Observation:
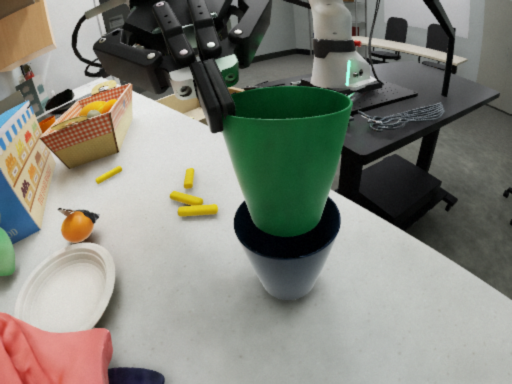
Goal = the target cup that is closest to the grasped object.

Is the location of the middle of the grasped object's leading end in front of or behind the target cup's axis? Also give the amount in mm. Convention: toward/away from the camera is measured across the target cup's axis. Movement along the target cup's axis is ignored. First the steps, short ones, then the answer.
Bottom at [286, 212], target cup at [287, 216]
Gap along the axis ≈ 3.1 mm
Pushed straight in, it lands at [286, 215]
Its miss has a component of 0.4 px away from the viewer
Scale that way ≈ 0.94 px/mm
Offset = 0.4 / 0.94 = 0.4 mm
Final answer: behind, 0.4 mm
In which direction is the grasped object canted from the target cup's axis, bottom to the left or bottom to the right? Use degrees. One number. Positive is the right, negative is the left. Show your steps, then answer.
Bottom at [286, 212]
50 mm back along its center line: [284, 150]
If it were straight, that would be at [283, 153]
The difference has a component of 1.5 px to the right
At about 1.61 px/mm, that's 1.5 / 1.61 = 0.9 mm
Its rear end leans asin(0.9 / 50) = 1° that way, so its bottom points to the left
Final answer: -1
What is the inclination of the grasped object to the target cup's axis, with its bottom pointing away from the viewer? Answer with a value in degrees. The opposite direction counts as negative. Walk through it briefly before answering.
Bottom at [286, 212]
50 mm back along its center line: [284, 150]
If it were straight, that would be at [283, 153]
The difference has a component of 3.3 px away from the viewer
At about 0.8 px/mm, that's 3.3 / 0.8 = 4.1 mm
Its rear end leans asin(4.1 / 50) = 5° that way, so its bottom points toward the viewer
Final answer: -5
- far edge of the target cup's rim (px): [285, 184]
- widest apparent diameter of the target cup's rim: 103 px
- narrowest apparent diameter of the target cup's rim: 72 px
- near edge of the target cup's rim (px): [288, 258]
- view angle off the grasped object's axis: 51 degrees
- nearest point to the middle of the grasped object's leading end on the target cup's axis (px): [286, 213]
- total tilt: 5 degrees
